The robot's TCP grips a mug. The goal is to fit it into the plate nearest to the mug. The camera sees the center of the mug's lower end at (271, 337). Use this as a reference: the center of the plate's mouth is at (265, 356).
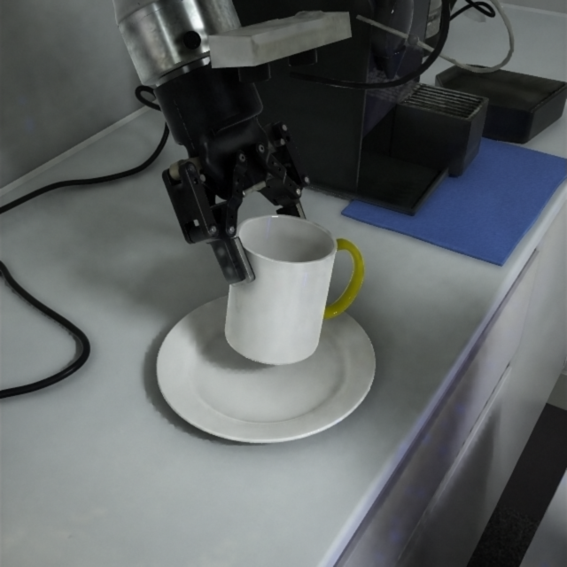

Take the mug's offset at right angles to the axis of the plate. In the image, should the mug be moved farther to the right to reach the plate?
No

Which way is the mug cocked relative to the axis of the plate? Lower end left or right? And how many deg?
left, 8 deg

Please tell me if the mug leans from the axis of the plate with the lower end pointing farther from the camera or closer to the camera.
closer

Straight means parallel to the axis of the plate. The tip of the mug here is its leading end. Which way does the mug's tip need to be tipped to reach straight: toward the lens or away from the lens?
Away from the lens, by 6°.

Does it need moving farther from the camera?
No.
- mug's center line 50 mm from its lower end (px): (278, 288)
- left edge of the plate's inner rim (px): (161, 360)
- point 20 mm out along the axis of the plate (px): (265, 339)
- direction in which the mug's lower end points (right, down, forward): [-0.13, 0.85, 0.51]
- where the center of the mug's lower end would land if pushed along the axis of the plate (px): (271, 350)
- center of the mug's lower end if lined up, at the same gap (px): (265, 344)
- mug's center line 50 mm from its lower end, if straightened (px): (270, 292)
